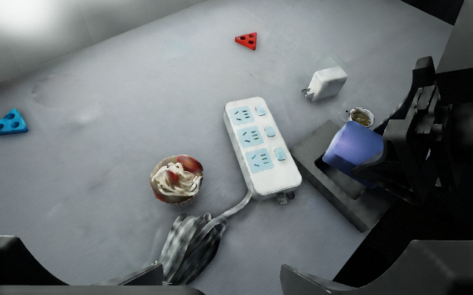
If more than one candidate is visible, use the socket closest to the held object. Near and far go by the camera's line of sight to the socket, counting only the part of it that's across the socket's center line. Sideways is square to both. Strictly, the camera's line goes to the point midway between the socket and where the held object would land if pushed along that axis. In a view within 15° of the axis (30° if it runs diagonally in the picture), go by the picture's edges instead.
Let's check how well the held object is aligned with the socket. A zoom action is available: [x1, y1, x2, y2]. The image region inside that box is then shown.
[290, 120, 400, 230]
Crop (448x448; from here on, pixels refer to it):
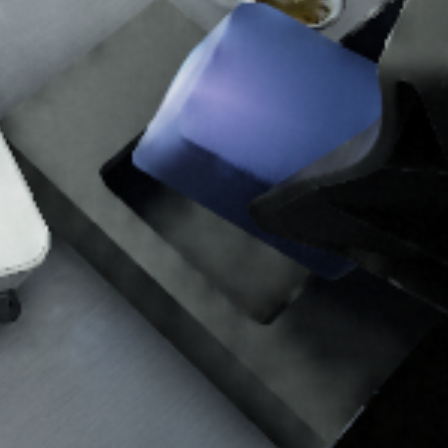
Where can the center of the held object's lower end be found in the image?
(259, 158)
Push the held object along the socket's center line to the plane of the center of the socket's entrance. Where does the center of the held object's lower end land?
(229, 188)
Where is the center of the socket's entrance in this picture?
(225, 201)
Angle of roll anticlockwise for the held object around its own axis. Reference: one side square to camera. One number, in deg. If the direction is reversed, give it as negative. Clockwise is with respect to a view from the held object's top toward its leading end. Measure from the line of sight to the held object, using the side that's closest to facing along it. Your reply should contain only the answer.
19
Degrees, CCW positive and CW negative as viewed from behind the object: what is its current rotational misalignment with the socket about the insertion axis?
16°
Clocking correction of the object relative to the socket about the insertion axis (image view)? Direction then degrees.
CW 16 deg
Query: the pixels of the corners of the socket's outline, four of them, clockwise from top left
(91, 173), (193, 87), (362, 229), (263, 332)
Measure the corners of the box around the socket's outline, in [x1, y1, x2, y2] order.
[91, 87, 362, 332]
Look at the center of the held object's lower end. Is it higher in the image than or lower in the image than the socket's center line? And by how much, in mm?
2.1 mm higher
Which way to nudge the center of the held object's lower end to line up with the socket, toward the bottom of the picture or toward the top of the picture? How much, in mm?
2.1 mm down
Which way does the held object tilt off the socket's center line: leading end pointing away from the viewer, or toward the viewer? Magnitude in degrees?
5 degrees away
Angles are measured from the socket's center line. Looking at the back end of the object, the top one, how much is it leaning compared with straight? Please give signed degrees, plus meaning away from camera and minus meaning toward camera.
-5°
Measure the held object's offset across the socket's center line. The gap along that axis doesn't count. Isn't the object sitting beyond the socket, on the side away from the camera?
Yes
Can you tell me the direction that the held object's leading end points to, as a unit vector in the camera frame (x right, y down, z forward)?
[-0.03, 0.43, 0.90]
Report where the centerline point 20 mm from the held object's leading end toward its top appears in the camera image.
(289, 134)
